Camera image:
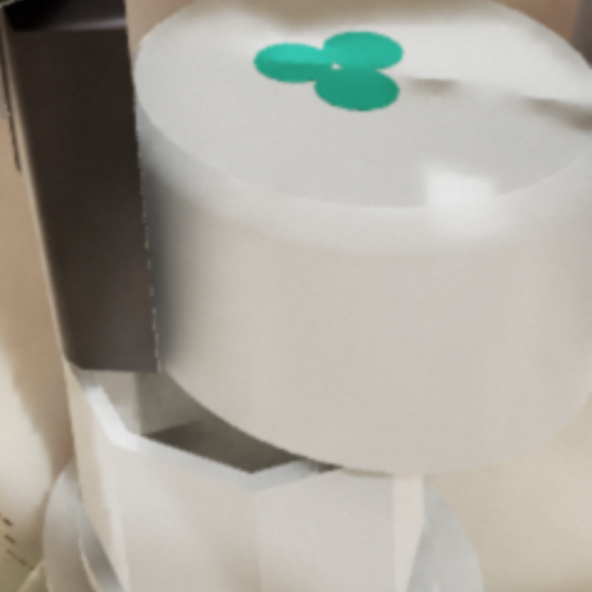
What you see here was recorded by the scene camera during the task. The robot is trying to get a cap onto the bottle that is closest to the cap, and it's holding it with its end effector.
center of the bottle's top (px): (235, 354)
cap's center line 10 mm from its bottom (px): (349, 184)
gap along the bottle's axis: 4 mm
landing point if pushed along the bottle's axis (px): (349, 339)
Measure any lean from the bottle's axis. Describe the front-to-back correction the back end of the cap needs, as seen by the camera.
Leaning away from the camera
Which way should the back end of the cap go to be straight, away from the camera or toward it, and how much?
Away from the camera, 4 degrees.
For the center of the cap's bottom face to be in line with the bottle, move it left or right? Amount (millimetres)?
8 mm left
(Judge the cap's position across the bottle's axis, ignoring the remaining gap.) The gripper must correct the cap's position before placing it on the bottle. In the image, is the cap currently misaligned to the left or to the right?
To the right
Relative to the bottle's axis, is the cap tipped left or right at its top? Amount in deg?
1° right
